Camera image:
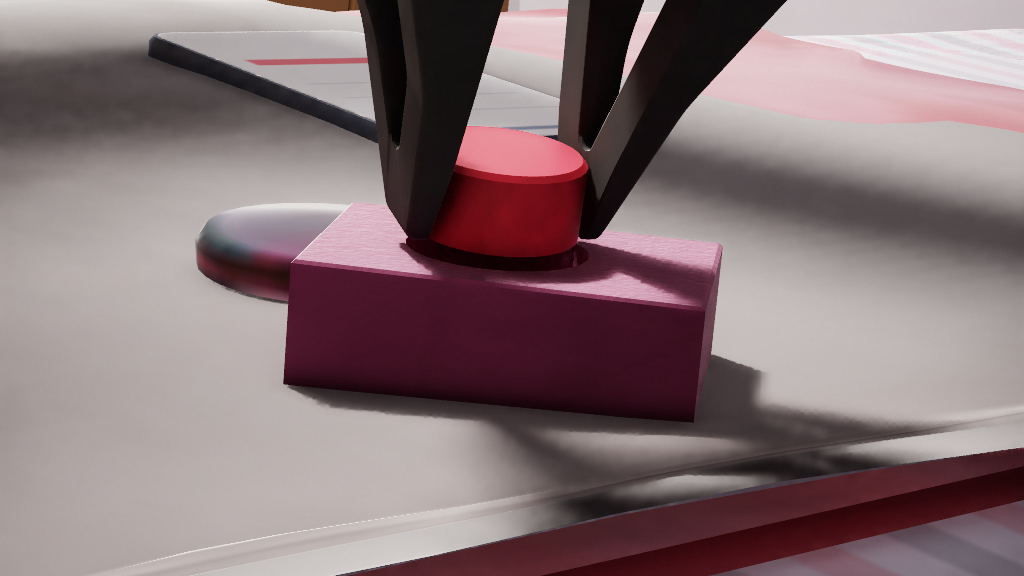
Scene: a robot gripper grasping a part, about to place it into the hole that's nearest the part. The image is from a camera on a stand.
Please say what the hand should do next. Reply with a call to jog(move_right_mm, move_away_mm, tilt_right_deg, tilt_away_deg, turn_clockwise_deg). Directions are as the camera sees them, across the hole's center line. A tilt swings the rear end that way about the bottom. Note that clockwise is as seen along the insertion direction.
jog(1.2, -1.3, -3, 5, 0)
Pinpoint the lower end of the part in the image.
(492, 227)
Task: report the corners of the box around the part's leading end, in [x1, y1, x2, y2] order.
[407, 199, 577, 257]
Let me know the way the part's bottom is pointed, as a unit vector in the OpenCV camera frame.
[-0.13, 0.93, 0.34]
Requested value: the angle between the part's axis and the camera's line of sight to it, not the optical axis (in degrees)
72°
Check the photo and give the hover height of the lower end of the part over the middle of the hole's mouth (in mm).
3.3 mm
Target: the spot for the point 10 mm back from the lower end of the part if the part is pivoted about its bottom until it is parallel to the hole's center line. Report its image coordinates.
(497, 171)
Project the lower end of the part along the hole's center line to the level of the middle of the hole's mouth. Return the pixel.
(491, 245)
